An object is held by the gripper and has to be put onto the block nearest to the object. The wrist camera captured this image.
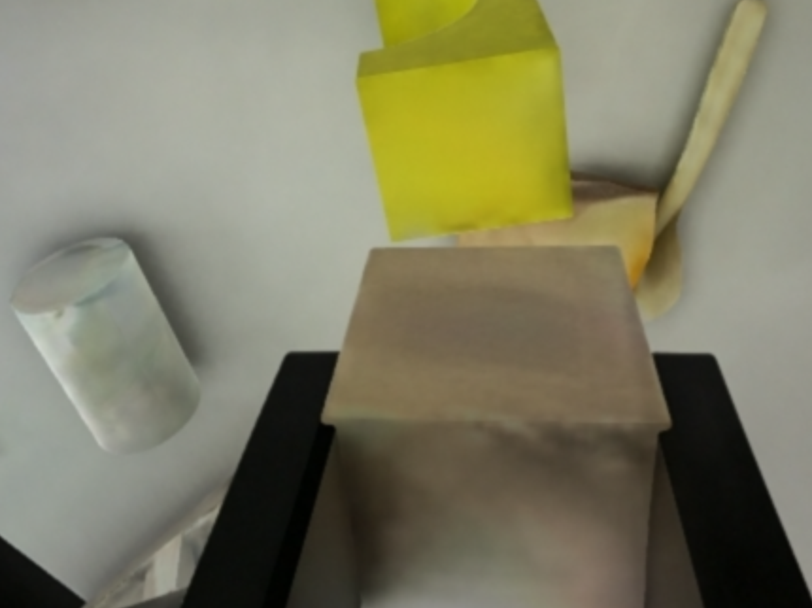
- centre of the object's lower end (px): (495, 346)
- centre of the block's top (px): (469, 152)
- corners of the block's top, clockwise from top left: (353, 77), (561, 45), (574, 219), (390, 245)
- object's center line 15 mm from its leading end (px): (495, 436)
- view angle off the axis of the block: 29°
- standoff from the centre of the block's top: 32.0 mm
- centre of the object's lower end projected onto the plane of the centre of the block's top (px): (476, 203)
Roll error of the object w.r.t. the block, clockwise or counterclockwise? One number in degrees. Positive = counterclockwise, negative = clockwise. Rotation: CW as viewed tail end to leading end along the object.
-6
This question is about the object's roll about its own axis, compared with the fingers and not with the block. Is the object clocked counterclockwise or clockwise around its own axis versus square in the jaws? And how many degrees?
0°
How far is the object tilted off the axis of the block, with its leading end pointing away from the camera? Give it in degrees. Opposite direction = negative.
+6
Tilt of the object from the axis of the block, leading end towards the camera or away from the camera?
away
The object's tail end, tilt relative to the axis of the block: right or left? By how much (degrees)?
5° left
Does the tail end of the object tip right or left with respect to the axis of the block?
left
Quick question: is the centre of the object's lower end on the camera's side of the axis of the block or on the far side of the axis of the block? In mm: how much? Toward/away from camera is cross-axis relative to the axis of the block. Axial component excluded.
9.2 mm to the far side
